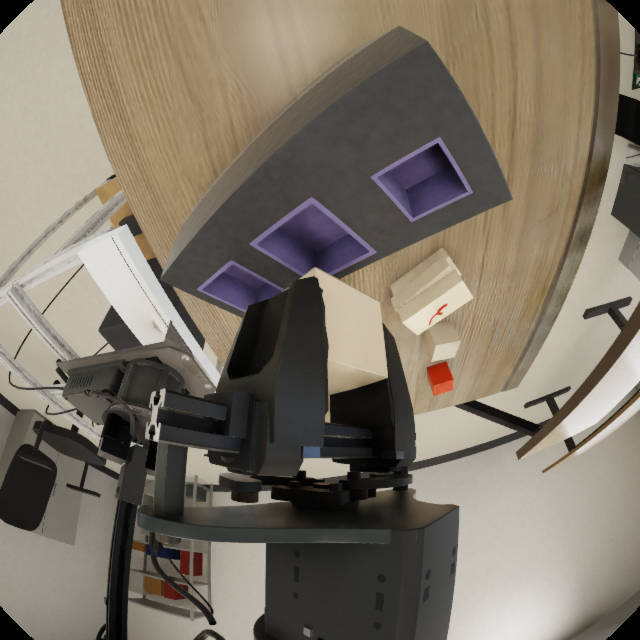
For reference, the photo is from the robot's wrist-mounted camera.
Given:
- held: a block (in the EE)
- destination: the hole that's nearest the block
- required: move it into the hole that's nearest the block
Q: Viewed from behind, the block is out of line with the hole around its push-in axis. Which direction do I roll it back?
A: Clockwise
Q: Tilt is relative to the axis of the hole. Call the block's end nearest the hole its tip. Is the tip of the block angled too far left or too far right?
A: Too far left
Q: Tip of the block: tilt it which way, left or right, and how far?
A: 3° to the right
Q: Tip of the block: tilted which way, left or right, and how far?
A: 3° to the left
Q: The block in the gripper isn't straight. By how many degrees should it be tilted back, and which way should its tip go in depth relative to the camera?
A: 2°, tip toward the camera
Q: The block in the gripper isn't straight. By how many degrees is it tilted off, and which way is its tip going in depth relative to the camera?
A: 2°, tip away from the camera
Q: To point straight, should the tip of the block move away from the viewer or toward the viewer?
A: toward
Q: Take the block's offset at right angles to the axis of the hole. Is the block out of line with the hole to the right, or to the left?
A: right
